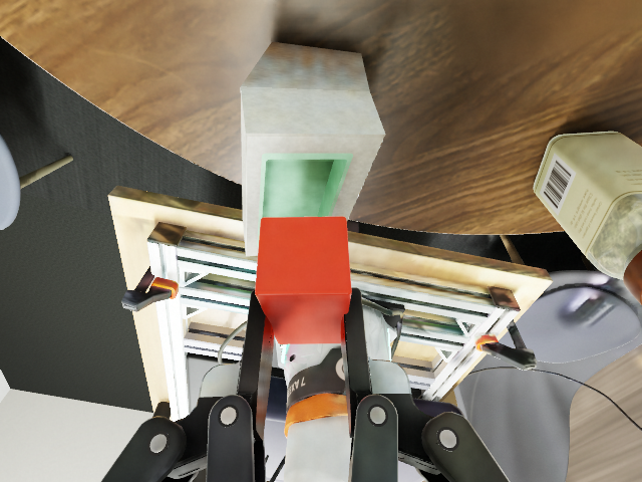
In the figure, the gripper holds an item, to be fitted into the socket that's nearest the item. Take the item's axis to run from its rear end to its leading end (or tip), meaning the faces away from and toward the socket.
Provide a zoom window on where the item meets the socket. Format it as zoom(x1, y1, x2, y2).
zoom(190, 130, 480, 420)
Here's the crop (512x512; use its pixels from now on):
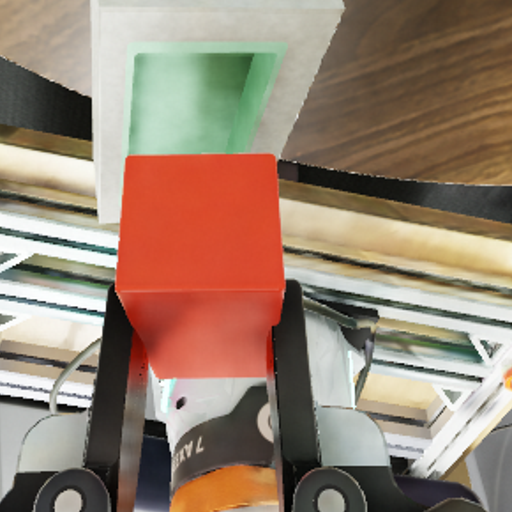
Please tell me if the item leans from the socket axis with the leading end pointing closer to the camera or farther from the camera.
farther
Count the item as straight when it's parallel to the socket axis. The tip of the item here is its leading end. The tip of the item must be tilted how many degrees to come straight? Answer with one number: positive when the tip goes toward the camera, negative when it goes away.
+2.1°
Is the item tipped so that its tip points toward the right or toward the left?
Its tip points toward the right.
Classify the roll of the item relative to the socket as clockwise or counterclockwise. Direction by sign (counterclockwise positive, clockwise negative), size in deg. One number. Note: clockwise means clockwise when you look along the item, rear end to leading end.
11.1
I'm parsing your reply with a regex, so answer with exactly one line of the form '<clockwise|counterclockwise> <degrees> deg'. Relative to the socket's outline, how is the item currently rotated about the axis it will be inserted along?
counterclockwise 11.1 deg
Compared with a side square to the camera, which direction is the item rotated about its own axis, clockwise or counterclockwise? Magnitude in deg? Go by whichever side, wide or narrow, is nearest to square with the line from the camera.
counterclockwise, 2.9 degrees
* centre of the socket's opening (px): (190, 137)
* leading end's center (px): (207, 223)
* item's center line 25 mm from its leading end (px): (206, 327)
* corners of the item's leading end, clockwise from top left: (124, 152), (276, 149), (265, 274), (159, 275)
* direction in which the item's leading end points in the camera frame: [-0.01, -0.86, 0.51]
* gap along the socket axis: 24.8 mm
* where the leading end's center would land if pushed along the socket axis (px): (191, 137)
